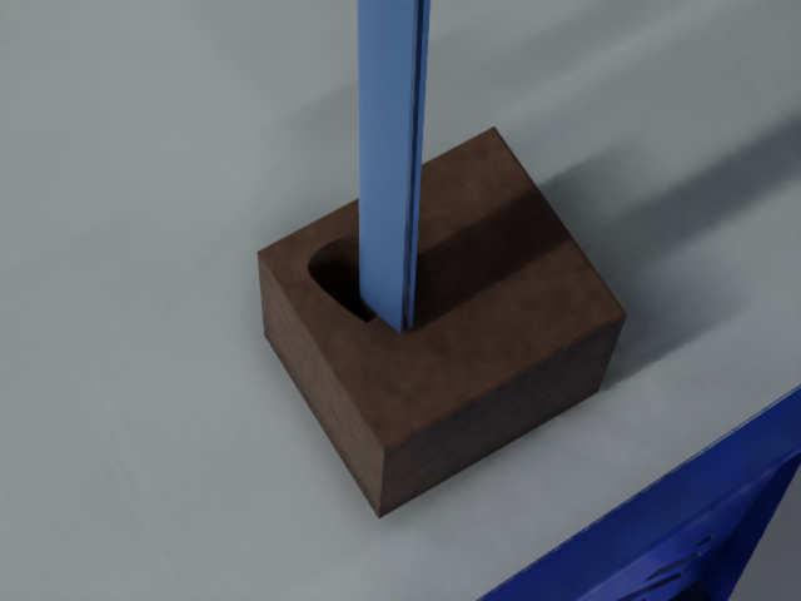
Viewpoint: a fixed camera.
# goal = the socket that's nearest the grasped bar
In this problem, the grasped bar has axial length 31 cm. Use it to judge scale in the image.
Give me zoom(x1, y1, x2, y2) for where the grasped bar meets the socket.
zoom(290, 180, 550, 440)
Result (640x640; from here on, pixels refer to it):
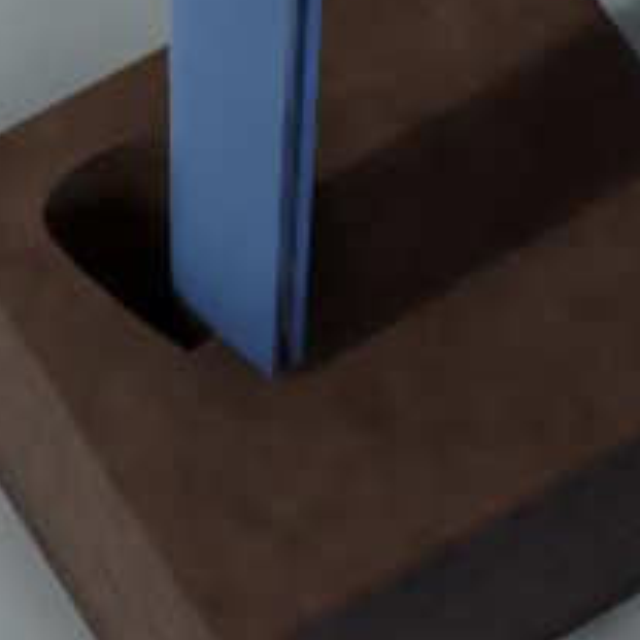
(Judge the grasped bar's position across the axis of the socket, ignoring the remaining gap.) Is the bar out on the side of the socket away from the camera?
No
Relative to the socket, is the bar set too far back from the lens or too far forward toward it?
Too far forward toward the lens, 5.5 mm.
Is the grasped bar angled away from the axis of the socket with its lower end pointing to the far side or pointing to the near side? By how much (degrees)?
1° to the near side
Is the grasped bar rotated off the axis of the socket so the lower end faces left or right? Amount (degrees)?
1° right
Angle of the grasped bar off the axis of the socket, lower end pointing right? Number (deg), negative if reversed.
1
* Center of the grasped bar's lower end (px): (243, 303)
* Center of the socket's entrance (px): (152, 246)
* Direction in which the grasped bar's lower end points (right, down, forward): [-0.02, 0.41, 0.91]
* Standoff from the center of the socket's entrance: 2.6 mm
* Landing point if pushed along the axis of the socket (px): (242, 316)
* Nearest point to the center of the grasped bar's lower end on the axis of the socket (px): (152, 232)
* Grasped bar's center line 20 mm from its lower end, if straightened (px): (251, 192)
